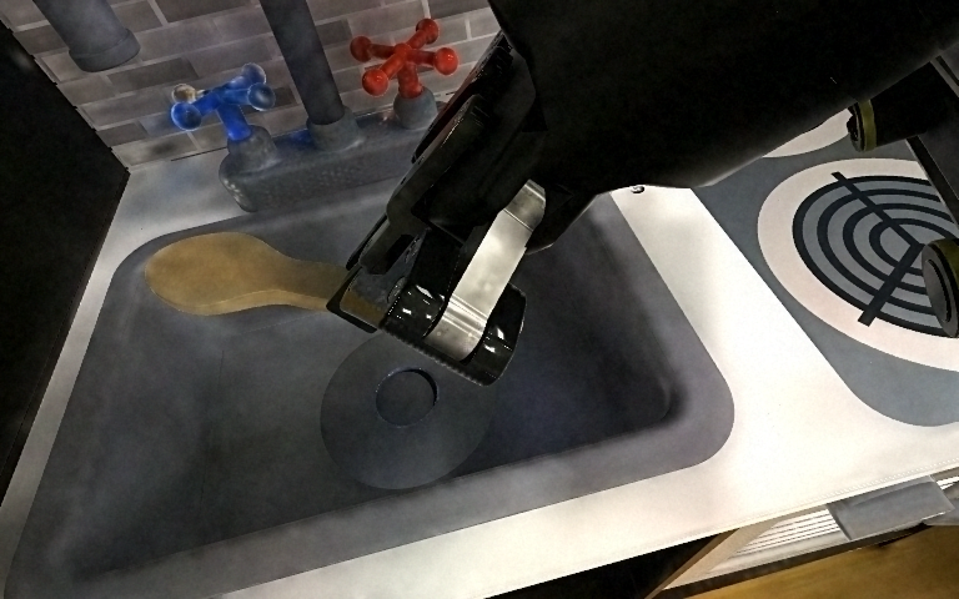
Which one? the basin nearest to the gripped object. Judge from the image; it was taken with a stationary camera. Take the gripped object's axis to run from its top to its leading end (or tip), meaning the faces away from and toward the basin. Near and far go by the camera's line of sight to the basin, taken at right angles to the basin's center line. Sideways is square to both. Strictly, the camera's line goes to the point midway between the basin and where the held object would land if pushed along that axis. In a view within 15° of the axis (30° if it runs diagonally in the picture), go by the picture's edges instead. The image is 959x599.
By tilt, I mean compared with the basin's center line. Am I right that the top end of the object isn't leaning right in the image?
No
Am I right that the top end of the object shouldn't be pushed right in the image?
Yes
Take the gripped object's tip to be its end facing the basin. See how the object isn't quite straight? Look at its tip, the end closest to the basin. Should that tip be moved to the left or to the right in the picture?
Right
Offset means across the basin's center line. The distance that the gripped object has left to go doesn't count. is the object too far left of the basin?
yes
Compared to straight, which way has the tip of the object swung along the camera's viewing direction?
Away from the camera
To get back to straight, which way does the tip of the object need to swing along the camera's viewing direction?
Toward the camera
